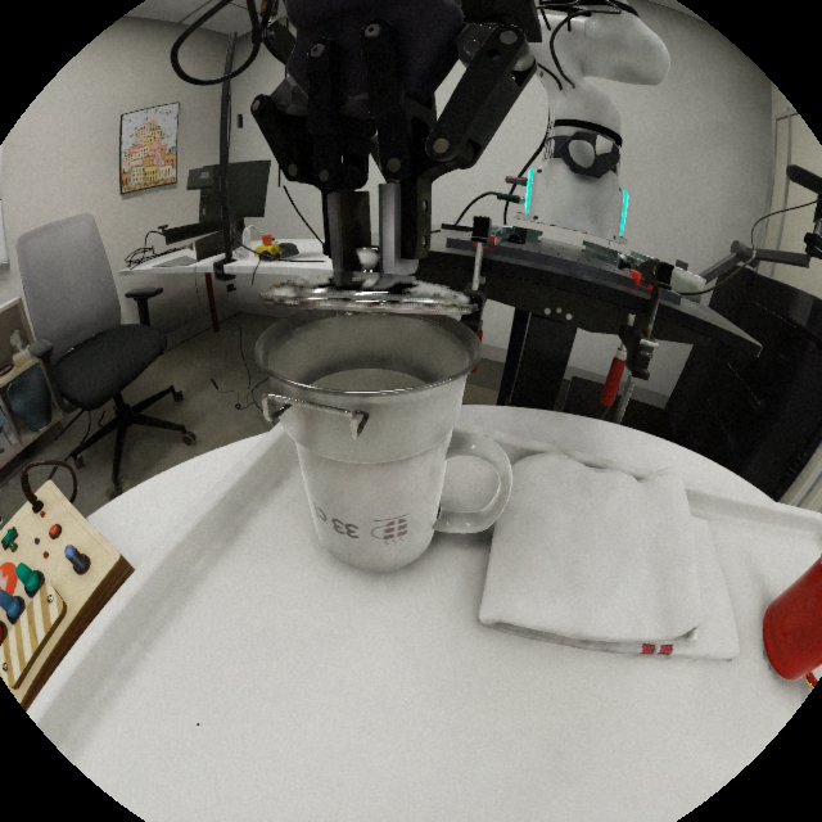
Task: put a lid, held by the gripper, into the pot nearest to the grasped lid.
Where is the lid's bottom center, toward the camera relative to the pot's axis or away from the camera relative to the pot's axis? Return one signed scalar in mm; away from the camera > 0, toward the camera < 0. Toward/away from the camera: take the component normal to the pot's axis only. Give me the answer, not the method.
0.4

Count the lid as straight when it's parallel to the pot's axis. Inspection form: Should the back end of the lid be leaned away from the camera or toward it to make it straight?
The back end should be leaned 13° toward the camera.

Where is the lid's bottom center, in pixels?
(366, 302)

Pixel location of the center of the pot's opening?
(368, 333)

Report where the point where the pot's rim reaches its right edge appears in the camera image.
(473, 336)

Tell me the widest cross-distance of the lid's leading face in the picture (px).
211 px

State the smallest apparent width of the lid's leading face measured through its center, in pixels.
14 px

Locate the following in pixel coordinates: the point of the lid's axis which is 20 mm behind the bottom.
(370, 256)

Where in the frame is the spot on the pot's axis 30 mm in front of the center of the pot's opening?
(369, 267)

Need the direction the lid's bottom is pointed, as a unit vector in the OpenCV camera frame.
[-0.09, 0.93, 0.37]

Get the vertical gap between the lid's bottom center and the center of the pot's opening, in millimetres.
14.3 mm

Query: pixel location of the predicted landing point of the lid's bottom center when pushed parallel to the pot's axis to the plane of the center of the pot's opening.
(366, 333)

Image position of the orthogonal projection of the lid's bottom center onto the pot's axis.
(368, 303)
